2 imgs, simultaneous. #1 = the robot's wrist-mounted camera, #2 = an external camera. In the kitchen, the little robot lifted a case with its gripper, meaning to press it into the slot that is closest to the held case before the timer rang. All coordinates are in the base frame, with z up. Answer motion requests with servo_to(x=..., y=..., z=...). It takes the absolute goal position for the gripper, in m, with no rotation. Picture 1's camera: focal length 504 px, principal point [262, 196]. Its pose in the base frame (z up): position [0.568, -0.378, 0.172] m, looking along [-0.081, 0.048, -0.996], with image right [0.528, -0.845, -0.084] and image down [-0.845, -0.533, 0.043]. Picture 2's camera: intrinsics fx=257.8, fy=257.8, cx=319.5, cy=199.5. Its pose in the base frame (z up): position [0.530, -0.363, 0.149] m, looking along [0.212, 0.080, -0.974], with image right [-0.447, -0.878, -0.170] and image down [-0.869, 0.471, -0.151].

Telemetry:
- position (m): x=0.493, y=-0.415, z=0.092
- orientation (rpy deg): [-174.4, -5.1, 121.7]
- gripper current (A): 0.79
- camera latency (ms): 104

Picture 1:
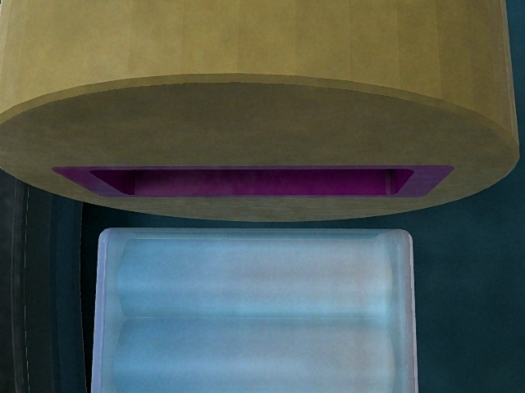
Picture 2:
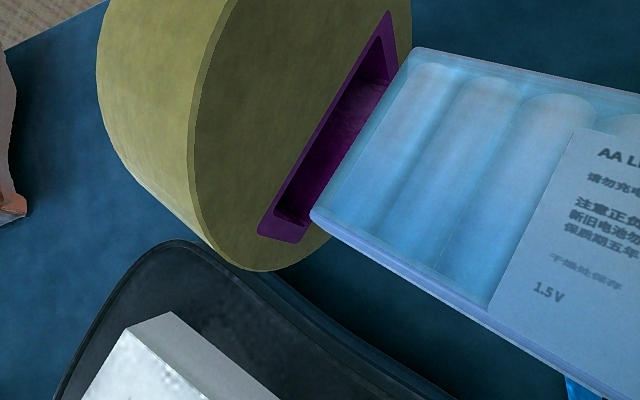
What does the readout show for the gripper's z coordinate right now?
0.092
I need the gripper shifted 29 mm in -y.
servo_to(x=0.493, y=-0.444, z=0.092)
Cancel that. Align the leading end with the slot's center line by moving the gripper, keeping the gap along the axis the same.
servo_to(x=0.491, y=-0.414, z=0.088)
